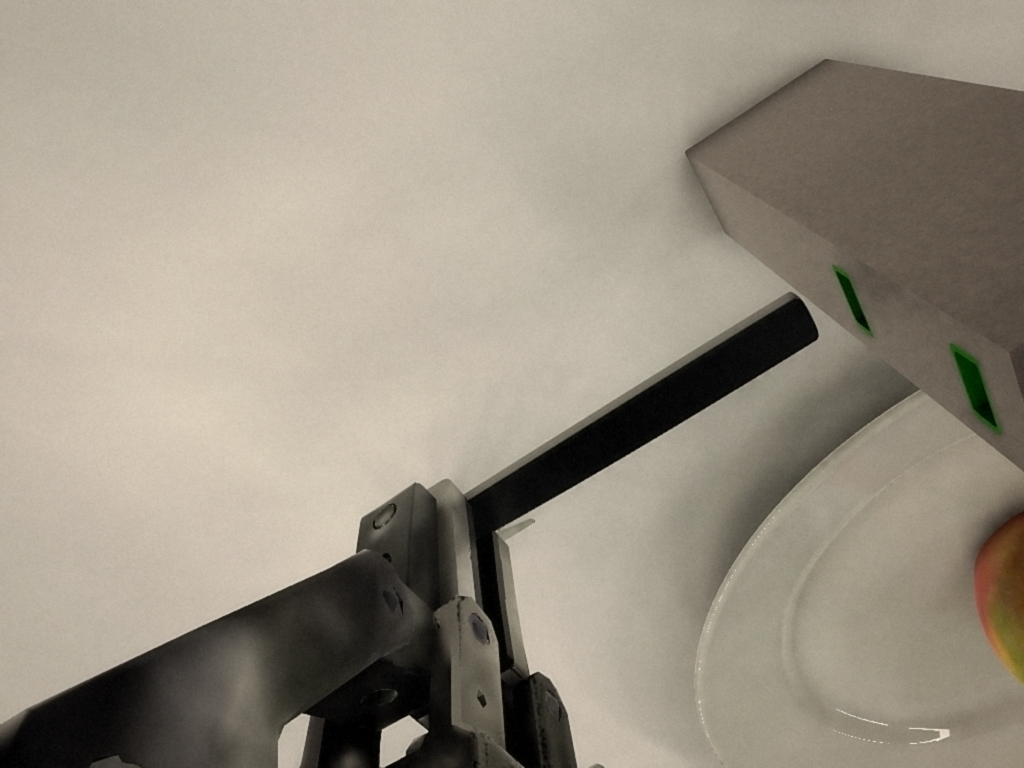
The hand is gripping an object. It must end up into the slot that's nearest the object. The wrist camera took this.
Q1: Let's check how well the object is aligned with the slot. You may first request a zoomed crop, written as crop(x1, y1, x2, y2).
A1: crop(550, 140, 920, 510)
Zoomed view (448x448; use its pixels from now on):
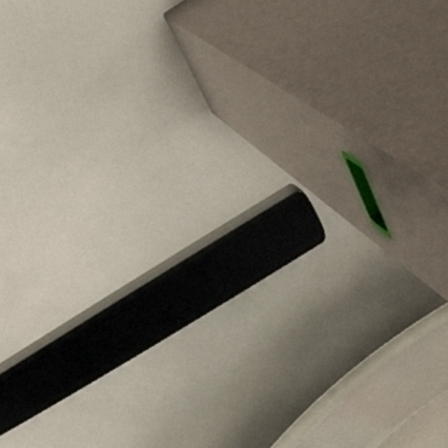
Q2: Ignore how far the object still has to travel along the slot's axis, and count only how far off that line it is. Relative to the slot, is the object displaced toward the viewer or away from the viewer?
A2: Away from the viewer
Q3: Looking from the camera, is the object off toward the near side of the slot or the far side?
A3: Far side
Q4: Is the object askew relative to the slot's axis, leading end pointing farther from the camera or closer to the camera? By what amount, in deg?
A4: Closer, 2°
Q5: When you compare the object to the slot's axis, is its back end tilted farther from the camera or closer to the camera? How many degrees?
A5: Farther, 2°
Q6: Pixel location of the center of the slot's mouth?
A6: (366,194)
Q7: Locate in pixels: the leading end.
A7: (312,209)
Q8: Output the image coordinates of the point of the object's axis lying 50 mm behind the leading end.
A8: (40,371)
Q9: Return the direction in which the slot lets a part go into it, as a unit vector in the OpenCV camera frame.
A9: [0.84, -0.52, -0.18]
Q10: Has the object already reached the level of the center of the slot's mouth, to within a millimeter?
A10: No
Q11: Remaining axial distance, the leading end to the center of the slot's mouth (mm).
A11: 7.4 mm
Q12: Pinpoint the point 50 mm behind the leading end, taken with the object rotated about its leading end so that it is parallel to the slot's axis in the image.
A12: (38,370)
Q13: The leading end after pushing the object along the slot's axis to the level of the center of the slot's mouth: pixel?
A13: (355,184)
